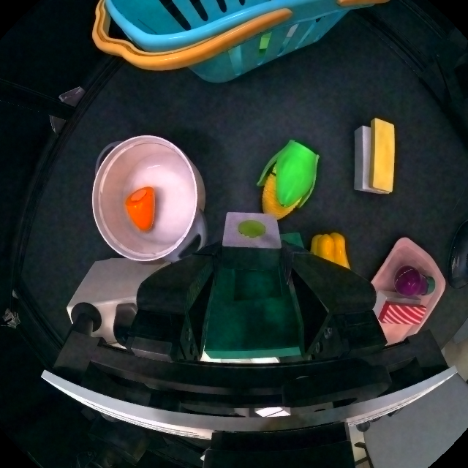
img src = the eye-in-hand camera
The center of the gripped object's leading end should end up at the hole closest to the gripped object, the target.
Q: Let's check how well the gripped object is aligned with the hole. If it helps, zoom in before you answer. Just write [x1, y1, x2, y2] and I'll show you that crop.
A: [190, 210, 320, 340]
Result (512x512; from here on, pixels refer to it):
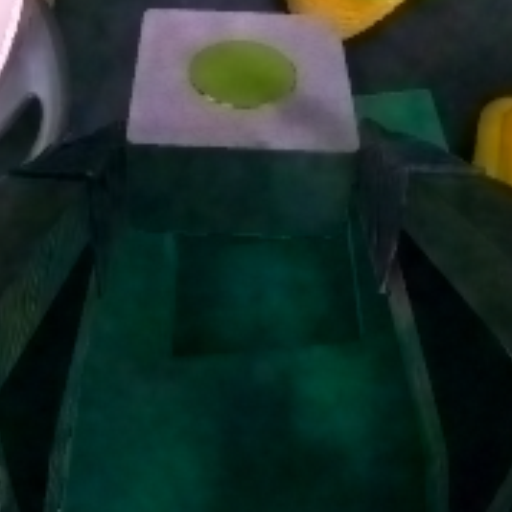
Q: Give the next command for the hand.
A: Tilt the gripped object's tail end 11° left and 4° away from the camera, pivoting on its leading end. Move the gripped object 0.7 mm right and 11.2 mm towards the camera. Then push it straight in.
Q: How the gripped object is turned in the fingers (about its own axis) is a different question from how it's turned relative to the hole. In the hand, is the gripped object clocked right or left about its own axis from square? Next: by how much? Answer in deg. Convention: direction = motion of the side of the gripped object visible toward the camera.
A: left, 1°
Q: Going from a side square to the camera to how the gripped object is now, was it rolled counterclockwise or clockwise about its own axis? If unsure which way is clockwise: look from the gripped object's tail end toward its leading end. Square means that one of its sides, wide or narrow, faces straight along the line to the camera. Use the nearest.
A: counterclockwise
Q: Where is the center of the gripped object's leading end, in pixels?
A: (235, 161)
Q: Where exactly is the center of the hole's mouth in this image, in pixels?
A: (257, 270)
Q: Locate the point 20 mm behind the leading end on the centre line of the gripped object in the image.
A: (242, 78)
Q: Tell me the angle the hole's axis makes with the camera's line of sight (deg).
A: 40°
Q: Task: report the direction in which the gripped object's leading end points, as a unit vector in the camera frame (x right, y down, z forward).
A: [-0.01, 0.77, 0.64]
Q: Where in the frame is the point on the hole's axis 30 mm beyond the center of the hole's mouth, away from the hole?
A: (238, 155)
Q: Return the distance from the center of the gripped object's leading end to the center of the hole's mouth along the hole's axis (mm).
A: 18.7 mm
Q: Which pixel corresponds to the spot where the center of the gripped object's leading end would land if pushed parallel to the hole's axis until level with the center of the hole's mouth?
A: (247, 229)
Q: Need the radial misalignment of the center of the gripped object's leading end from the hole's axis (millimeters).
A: 11.2 mm
